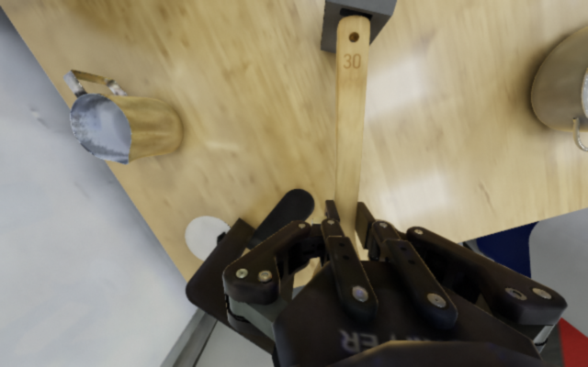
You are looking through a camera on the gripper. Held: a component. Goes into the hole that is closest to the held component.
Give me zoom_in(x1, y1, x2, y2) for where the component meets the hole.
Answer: zoom_in(270, 0, 410, 140)
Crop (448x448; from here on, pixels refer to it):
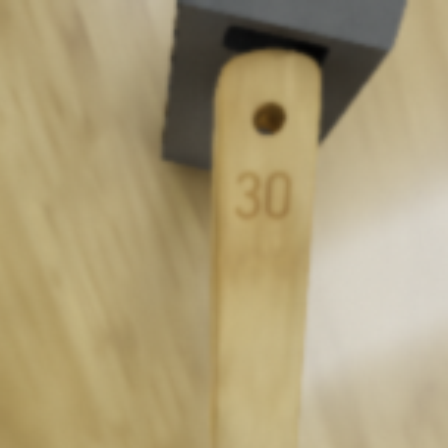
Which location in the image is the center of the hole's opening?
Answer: [274, 47]
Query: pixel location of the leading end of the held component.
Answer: [267, 59]
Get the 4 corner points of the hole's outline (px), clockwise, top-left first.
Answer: [227, 23], [332, 47], [319, 70], [221, 47]
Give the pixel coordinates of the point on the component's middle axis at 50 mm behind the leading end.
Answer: [257, 268]
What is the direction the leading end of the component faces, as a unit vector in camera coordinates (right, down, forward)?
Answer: [0.03, -1.00, -0.08]
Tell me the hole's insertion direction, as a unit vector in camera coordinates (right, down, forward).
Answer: [0.22, -0.93, -0.30]
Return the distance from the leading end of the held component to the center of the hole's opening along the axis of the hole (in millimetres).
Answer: 2.3 mm
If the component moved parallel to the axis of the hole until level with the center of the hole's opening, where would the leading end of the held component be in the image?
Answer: [270, 48]
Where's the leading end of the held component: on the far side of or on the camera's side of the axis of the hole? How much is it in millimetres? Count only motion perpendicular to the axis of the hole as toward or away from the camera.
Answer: Far side, 0.5 mm
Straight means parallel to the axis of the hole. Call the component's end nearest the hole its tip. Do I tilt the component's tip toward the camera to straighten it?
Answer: Yes.
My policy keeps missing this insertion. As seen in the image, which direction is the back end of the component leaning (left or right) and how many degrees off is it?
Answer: Right, 13 degrees
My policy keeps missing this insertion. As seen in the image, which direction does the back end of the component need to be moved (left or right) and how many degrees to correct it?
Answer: Left, 13 degrees
